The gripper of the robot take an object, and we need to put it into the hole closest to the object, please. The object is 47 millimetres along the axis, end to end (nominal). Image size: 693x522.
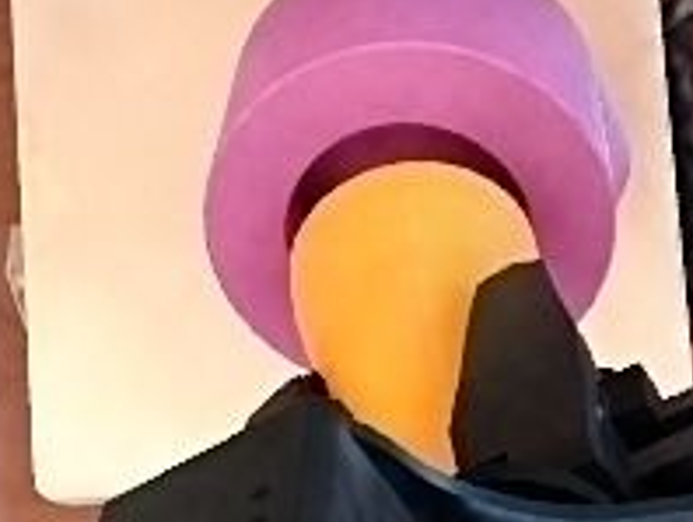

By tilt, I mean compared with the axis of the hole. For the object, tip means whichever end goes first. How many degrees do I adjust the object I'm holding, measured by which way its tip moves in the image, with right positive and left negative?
8°
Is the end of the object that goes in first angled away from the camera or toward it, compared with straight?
toward
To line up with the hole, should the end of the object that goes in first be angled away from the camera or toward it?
away
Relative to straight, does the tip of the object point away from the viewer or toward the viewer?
toward
